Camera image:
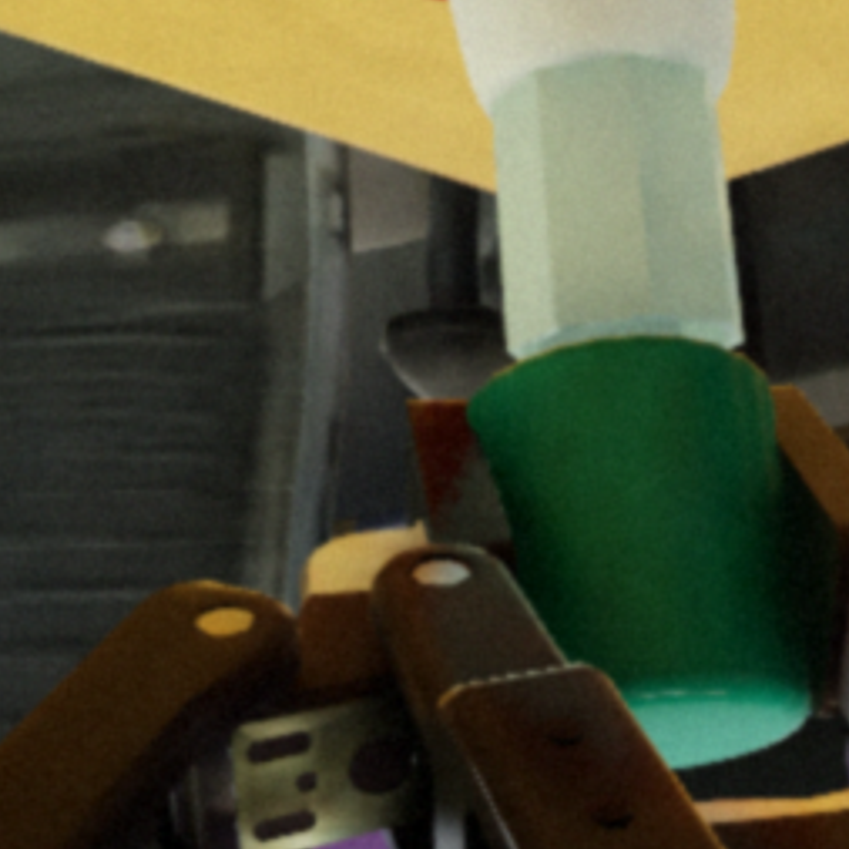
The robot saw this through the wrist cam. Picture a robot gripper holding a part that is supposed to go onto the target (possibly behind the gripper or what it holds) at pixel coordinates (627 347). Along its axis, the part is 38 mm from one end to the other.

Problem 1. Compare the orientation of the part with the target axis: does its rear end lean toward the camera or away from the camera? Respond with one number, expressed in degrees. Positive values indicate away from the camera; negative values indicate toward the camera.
-15

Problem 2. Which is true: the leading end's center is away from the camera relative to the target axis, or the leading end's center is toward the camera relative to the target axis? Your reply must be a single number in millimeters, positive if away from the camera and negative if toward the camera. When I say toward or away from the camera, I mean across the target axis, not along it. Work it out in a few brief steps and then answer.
Leading end at [615, 404], target at [627, 347]
Gap along the axis ≈ 9.5 mm
Pushed straight on, it lands at [608, 321]
Its miss has a component of 27.4 px toward the camera
Scale that way ≈ 2.06 px/mm
Offset = 27.4 / 2.06 = 13.3 mm
=> -13.3
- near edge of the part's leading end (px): [607, 329]
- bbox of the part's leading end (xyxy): [460, 326, 769, 469]
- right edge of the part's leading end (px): [769, 386]
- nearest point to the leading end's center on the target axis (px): [633, 424]
